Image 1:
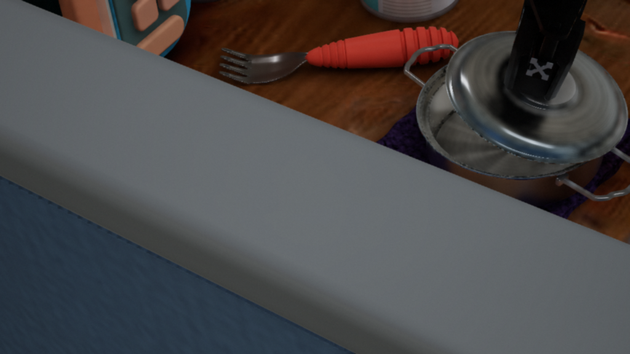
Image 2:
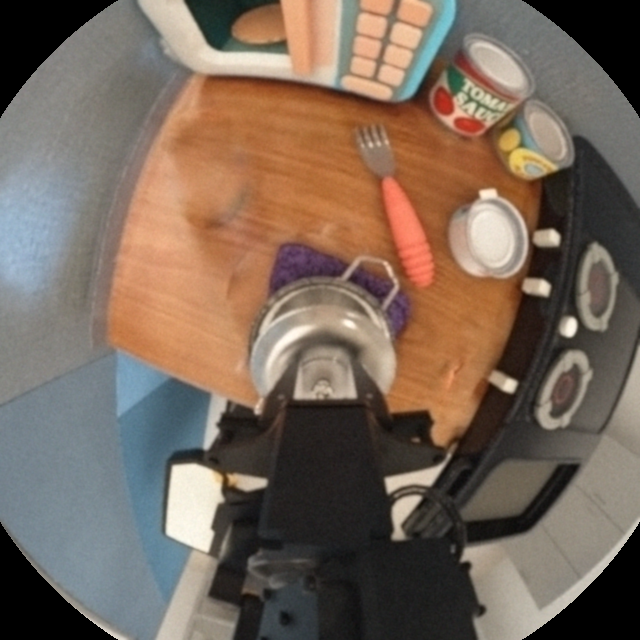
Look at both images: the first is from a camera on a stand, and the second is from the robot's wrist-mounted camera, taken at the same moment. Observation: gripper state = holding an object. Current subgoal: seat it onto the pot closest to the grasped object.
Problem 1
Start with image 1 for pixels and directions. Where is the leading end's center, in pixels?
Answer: [536, 95]
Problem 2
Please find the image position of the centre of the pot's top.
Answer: [516, 111]
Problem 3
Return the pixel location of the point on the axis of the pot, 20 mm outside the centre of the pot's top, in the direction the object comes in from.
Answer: [518, 81]
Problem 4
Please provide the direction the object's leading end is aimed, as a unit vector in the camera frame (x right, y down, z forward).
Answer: [-0.16, 0.66, 0.74]
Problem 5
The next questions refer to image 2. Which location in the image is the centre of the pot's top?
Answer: [321, 354]
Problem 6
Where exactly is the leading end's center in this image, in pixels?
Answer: [322, 373]
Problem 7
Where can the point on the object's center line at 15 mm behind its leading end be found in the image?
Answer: [322, 387]
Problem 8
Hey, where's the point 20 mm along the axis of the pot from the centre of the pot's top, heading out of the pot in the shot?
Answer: [321, 364]
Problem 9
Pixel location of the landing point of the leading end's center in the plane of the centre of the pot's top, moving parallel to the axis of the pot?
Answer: [322, 367]
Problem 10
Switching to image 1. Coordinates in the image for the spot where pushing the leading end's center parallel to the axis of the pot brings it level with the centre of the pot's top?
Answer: [535, 112]
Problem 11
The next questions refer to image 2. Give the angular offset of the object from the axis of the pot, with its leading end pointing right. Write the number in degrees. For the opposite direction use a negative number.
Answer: 0
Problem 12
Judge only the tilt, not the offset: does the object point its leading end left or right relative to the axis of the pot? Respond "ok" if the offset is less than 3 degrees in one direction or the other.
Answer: ok
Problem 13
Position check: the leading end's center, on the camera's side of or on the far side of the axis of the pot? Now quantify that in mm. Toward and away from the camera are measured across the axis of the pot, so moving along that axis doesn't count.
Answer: Far side, 9 mm
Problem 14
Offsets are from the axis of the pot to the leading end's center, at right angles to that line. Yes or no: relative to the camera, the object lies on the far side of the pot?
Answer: Yes
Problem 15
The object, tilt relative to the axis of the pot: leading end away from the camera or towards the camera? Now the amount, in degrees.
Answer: Towards, 14 degrees
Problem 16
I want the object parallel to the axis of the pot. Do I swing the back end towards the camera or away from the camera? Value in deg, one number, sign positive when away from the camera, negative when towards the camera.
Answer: -14
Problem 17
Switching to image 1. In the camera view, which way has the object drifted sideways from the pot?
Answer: To the right
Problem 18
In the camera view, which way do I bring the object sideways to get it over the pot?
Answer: To the left
